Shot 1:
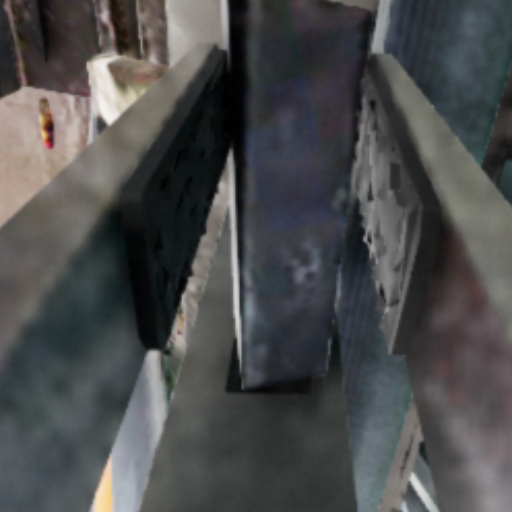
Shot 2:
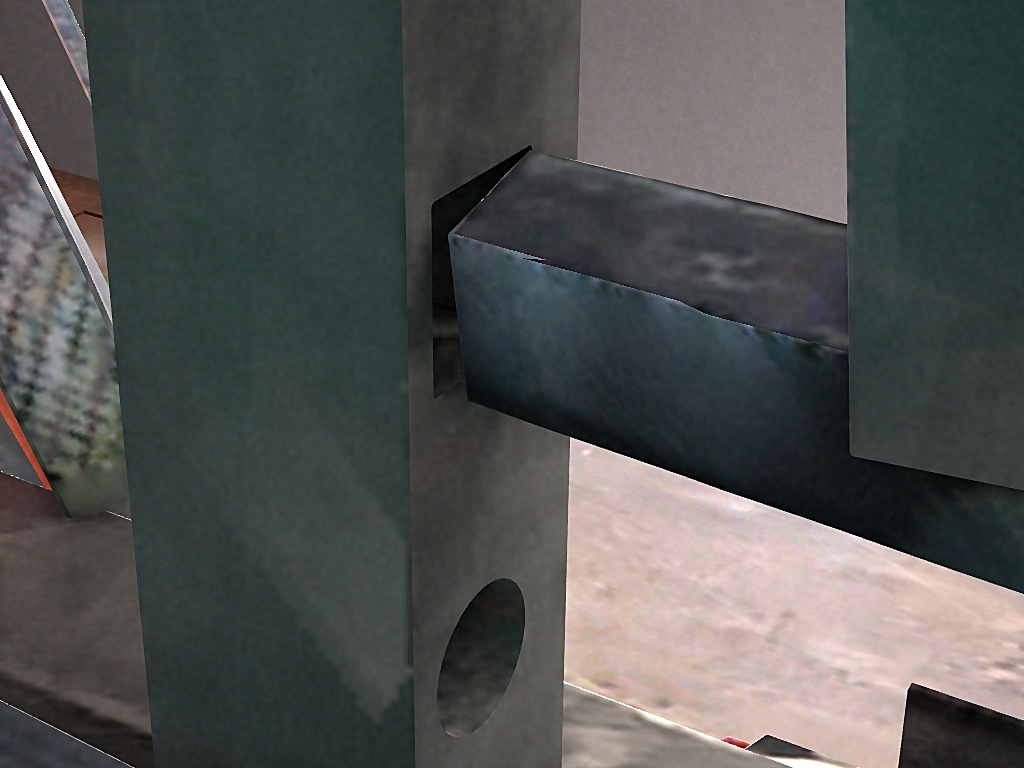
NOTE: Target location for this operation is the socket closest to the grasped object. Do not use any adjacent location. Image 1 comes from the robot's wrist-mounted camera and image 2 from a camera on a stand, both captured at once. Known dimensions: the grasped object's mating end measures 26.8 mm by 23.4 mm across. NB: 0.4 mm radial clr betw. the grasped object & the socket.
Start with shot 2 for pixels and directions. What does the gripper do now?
Turn the grasped object 12° clockwise, as seen from its tail end. Then guide it straight in.
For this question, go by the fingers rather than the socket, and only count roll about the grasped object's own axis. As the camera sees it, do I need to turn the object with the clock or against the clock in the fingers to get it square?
with
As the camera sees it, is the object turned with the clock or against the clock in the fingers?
against
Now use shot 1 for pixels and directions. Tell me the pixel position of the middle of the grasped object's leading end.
[277, 343]
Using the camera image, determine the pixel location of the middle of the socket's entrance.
[276, 349]
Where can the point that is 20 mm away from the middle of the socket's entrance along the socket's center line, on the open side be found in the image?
[278, 291]
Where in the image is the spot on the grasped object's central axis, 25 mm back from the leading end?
[280, 268]
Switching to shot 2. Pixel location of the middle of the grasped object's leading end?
[495, 275]
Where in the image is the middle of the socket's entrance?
[483, 270]
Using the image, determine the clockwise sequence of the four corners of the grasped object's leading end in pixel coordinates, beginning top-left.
[440, 232], [529, 147], [543, 312], [460, 401]
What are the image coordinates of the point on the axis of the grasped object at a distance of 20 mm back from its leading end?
[630, 314]
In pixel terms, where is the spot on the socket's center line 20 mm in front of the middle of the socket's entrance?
[617, 306]
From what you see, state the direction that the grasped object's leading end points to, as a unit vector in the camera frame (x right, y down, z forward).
[-0.85, -0.27, 0.44]
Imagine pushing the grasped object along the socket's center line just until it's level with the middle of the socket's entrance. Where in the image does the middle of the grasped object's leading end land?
[482, 271]
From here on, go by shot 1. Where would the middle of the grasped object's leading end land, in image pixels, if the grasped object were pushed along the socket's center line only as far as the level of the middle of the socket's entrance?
[277, 348]
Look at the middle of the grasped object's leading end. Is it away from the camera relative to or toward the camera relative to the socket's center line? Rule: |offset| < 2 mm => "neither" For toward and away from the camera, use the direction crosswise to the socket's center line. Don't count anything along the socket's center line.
neither
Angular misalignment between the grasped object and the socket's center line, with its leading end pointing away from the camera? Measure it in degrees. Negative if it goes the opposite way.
-1
